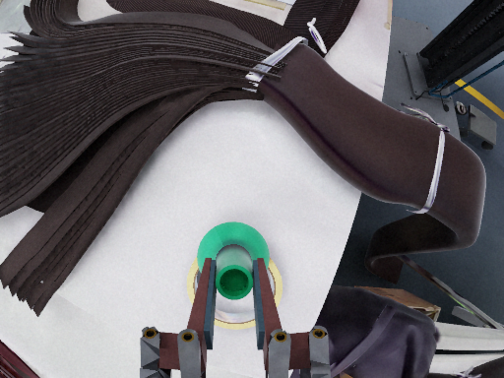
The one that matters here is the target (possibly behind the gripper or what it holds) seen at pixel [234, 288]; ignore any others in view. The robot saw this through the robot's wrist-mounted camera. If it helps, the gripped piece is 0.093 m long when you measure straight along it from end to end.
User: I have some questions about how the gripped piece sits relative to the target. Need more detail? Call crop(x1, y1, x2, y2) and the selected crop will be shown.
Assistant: crop(120, 90, 380, 350)
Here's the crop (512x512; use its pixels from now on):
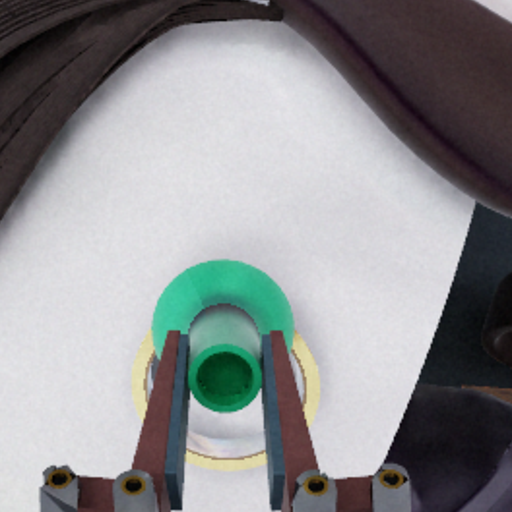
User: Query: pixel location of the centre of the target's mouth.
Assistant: (225, 389)
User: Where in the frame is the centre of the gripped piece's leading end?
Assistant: (223, 329)
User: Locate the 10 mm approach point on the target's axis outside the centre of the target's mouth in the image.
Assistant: (224, 395)
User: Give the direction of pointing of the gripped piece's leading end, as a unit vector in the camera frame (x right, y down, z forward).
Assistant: [-0.08, 0.07, 0.99]
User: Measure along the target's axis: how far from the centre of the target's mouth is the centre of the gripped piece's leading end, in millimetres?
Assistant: Hard to tell from this far: probably 0 to 21 mm. A closer look would settle it.
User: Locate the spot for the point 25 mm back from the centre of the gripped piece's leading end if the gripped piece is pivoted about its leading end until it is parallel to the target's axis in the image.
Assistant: (220, 339)
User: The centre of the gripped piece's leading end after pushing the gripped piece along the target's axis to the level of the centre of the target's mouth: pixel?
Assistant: (223, 328)
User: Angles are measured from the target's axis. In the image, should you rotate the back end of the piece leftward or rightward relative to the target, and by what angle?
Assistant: Leftward, 4°
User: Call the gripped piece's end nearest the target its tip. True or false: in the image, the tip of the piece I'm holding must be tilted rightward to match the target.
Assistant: True
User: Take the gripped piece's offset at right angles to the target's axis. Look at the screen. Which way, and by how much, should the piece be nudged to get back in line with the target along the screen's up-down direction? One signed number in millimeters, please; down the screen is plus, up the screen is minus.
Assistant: +32.2 mm
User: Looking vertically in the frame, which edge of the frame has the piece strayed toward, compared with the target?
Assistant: The top edge
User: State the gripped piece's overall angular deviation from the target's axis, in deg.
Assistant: 4
